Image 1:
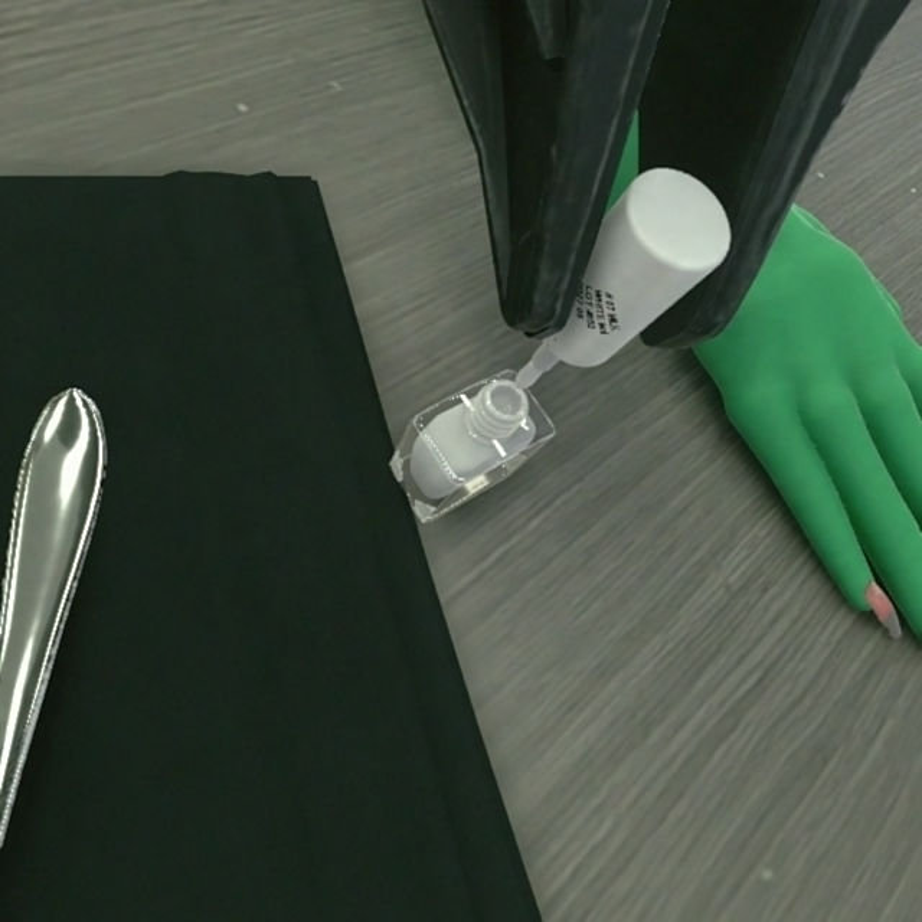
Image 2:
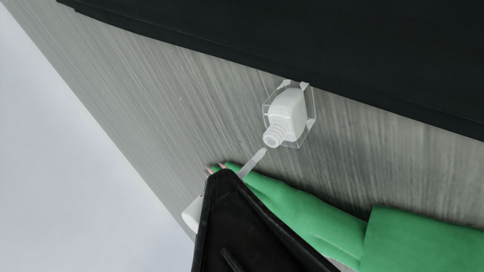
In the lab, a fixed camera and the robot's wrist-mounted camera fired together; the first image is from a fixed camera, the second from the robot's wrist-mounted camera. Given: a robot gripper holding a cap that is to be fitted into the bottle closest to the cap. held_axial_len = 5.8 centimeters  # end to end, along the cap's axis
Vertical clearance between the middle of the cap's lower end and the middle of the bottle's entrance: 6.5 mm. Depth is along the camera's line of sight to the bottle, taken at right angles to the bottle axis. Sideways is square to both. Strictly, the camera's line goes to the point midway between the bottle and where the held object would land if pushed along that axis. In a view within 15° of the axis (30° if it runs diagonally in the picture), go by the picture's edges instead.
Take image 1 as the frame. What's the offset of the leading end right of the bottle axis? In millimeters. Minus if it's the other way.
0.1
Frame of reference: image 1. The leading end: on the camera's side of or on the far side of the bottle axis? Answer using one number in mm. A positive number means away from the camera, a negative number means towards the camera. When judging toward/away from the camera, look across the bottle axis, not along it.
0.1
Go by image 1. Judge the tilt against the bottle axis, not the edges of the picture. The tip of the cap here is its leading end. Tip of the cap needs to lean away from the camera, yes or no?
No
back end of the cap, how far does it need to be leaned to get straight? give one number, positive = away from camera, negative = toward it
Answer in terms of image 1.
+5°
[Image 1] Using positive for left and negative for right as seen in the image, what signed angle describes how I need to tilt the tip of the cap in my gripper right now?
-3°
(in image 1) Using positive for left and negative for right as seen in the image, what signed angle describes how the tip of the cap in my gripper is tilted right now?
3°
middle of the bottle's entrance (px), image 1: [506, 399]
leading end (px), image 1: [518, 385]
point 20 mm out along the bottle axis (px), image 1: [543, 352]
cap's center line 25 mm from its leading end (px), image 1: [571, 330]
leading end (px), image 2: [264, 149]
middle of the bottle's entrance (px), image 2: [270, 141]
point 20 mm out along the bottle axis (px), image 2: [252, 165]
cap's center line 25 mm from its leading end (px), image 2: [237, 178]
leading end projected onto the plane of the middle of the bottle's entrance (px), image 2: [270, 141]
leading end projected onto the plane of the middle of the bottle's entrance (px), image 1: [507, 399]
